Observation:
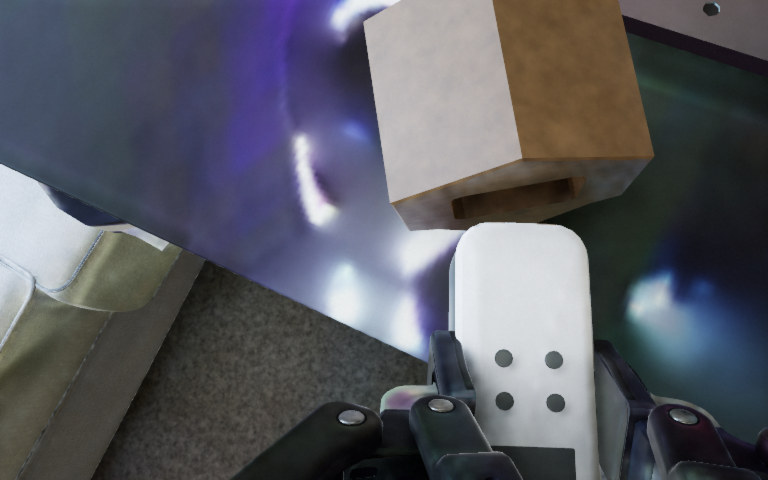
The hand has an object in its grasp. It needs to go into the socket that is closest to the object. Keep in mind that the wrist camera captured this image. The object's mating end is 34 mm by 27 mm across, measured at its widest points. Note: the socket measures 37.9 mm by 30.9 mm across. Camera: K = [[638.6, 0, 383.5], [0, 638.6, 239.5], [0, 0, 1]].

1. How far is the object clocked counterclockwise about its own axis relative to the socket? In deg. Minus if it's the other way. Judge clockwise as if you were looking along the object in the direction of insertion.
-9.4
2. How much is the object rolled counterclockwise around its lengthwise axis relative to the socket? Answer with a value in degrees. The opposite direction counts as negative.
-9.4
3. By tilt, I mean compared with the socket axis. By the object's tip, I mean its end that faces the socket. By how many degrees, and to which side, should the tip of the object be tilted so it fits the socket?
8.3° to the left
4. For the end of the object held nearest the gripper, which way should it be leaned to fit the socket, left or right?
right
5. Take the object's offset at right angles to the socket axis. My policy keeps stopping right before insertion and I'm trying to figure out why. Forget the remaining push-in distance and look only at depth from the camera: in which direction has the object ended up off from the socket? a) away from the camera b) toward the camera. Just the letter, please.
b
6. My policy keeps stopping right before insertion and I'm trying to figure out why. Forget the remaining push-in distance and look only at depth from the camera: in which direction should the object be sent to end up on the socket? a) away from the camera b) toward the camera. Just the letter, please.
a
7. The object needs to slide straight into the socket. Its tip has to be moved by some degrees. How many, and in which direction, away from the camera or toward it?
8.0 degrees, toward the camera.
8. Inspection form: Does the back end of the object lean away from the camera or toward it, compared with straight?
The back end leans 8.0° toward the camera.
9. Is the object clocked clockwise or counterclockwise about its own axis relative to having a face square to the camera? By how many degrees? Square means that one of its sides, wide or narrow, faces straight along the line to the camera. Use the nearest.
clockwise, 11.2°
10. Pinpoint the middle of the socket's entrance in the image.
(515,199)
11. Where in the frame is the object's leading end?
(514,234)
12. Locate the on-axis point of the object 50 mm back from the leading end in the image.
(519,421)
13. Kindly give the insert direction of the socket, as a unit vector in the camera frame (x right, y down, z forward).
[-0.14, -0.97, 0.19]
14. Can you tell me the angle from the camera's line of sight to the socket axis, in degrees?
77.5°
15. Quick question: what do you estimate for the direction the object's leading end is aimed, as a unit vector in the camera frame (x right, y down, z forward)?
[0.03, -0.96, 0.29]
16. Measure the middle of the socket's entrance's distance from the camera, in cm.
19.3 cm
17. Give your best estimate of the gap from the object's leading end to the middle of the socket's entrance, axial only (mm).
12 mm
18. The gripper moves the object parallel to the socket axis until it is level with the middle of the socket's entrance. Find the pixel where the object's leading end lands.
(506,193)
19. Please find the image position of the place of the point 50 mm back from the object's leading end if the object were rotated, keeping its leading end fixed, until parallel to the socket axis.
(547,418)
